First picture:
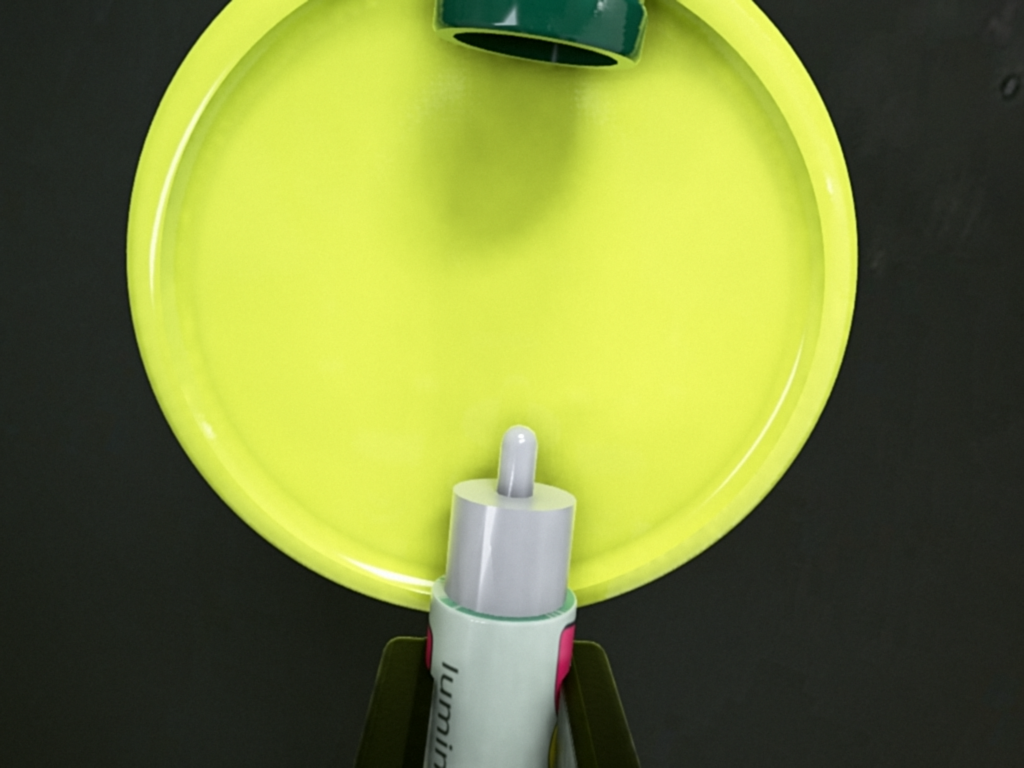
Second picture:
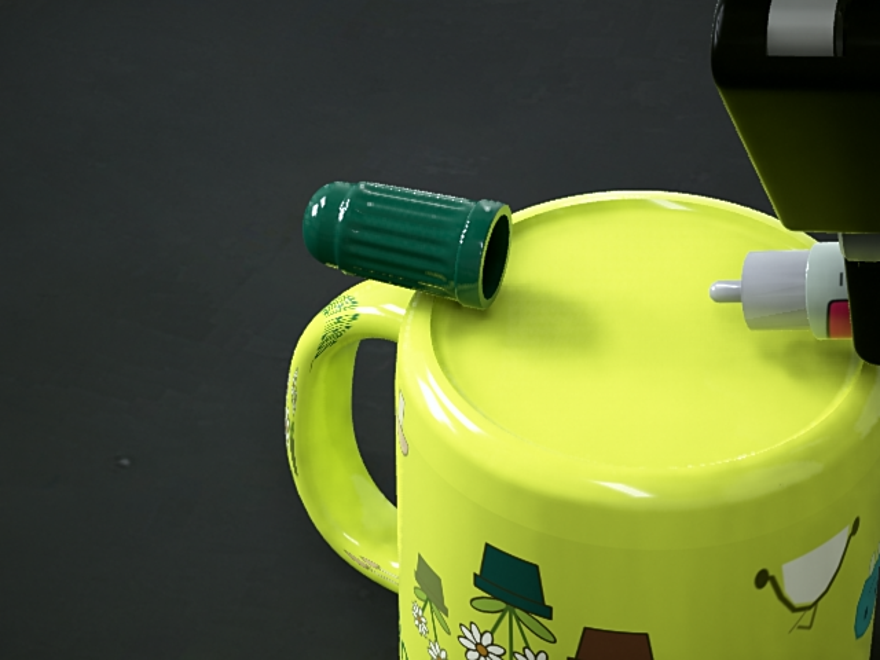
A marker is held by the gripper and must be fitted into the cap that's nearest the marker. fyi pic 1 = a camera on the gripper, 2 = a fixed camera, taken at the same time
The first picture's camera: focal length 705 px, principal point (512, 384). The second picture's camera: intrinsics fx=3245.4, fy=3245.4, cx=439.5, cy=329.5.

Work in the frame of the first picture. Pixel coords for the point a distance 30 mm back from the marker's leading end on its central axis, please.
(497, 689)
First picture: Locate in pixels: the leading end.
(521, 425)
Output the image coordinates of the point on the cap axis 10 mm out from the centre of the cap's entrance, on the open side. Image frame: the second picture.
(551, 268)
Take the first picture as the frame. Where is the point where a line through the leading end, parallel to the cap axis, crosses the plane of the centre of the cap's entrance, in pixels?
(581, 60)
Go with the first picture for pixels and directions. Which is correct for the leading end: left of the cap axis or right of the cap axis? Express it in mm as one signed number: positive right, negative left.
4
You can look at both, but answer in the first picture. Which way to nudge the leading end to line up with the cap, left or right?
left
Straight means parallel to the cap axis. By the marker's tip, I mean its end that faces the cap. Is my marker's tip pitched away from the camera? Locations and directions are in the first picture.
Yes.
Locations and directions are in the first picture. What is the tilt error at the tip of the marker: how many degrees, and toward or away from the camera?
14° away from the camera
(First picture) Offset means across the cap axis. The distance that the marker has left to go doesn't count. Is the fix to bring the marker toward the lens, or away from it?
Toward the lens, 2 mm.
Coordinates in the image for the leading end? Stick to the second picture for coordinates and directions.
(709, 292)
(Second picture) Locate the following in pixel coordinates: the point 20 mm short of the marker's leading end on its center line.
(824, 289)
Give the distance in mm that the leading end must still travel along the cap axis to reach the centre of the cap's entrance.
37 mm
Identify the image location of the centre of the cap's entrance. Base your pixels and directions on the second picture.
(495, 256)
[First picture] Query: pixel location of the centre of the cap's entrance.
(535, 50)
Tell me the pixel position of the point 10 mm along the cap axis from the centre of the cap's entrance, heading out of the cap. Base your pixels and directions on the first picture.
(518, 166)
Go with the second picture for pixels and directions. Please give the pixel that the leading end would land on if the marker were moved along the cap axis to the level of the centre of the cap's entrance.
(503, 250)
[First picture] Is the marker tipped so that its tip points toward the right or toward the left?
Its tip points toward the left.
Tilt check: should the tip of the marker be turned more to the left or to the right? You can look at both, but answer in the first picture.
right
